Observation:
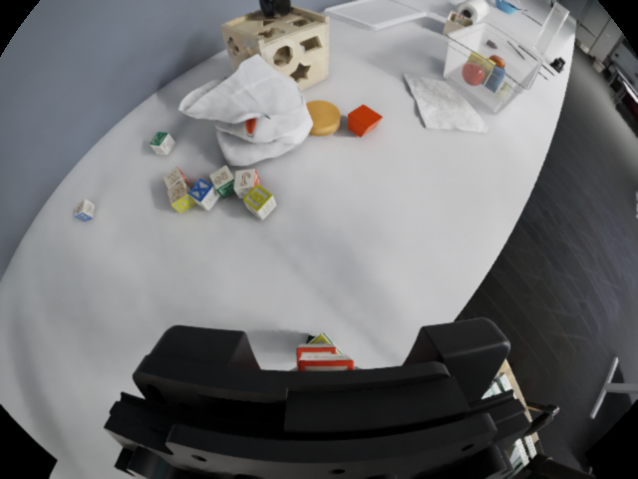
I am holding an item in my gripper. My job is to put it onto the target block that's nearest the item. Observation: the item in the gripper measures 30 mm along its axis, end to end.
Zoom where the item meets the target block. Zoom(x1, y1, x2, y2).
zoom(270, 330, 380, 440)
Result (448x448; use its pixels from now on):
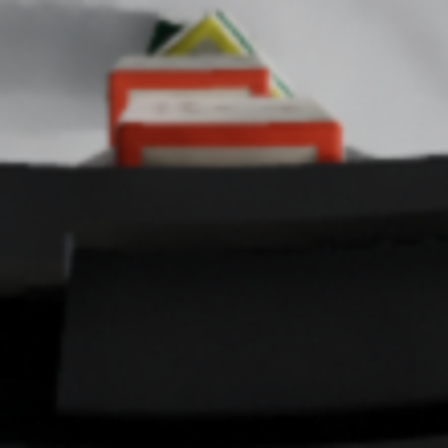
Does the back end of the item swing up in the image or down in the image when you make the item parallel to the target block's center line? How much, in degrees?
Unclear from this view: probably between 12 degrees up and 23 degrees down. I'd look again from closer, or from another side.
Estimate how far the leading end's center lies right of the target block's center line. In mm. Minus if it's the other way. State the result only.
5.7
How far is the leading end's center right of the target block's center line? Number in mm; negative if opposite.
5.7
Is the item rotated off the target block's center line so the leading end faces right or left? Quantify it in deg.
Hard to tell from this view: somewhere between 6 degrees left and 28 degrees right. A closer look or another angle would help.
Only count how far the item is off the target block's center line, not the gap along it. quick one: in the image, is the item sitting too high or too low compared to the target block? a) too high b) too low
b
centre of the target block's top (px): (190, 148)
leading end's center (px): (223, 186)
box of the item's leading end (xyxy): [129, 94, 318, 271]
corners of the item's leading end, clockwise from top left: (129, 95), (318, 94), (317, 270), (129, 271)
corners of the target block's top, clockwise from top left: (106, 68), (272, 67), (274, 223), (108, 224)
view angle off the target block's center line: 10 degrees
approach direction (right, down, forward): [0.01, 0.32, 0.95]
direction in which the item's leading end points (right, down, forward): [0.00, 0.32, 0.95]
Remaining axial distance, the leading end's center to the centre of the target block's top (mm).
Hard to tell from nearly end-on: probably 15 to 36 mm. A look from the side would settle it.
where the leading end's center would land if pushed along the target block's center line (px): (222, 156)
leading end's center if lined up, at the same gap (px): (187, 176)
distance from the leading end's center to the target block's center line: 6.0 mm
